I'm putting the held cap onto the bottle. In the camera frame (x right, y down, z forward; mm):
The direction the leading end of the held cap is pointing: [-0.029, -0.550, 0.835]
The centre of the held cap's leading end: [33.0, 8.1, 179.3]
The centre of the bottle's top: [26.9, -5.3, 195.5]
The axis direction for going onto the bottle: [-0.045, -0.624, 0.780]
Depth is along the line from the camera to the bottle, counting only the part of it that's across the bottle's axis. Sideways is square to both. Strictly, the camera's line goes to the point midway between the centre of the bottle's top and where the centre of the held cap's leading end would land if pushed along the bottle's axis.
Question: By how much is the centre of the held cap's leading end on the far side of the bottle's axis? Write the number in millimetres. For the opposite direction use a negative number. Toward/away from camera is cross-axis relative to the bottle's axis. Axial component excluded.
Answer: +1.8
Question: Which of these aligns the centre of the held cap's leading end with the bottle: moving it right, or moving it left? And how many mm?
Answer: 4.8 mm left
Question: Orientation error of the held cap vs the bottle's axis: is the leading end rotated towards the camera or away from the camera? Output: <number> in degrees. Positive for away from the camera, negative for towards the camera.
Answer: +5
